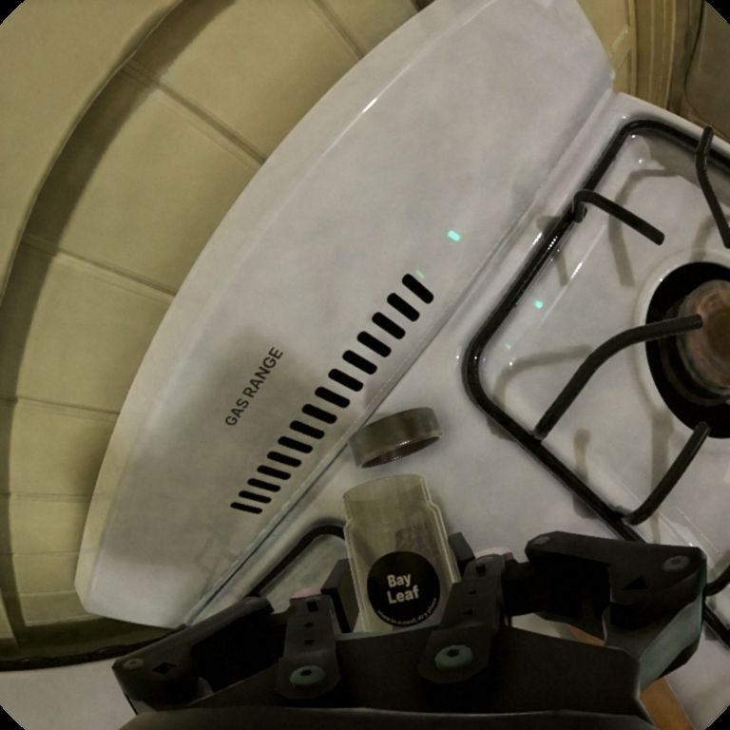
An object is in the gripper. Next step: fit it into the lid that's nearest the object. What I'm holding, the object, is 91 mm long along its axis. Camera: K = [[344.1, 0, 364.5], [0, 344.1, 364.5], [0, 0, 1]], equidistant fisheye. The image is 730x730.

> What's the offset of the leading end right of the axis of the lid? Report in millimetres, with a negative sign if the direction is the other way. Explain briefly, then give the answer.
Leading end at (384, 488), lid at (400, 453)
Gap along the axis ≈ 13.3 mm
Pushed straight in, it lands at (374, 461)
Its miss has a component of 27.8 px left
Scale that way ≈ 2.18 px/mm
Offset = 27.8 / 2.18 = 12.8 mm
Final answer: -12.8
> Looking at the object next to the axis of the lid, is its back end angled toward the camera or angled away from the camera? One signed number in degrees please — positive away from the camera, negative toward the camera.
-12
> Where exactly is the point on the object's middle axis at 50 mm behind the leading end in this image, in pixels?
(410, 596)
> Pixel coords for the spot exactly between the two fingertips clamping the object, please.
(404, 565)
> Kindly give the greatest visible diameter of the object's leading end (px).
85 px
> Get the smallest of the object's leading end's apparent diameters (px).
21 px
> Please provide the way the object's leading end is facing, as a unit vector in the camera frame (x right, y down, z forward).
[-0.20, -0.79, 0.58]
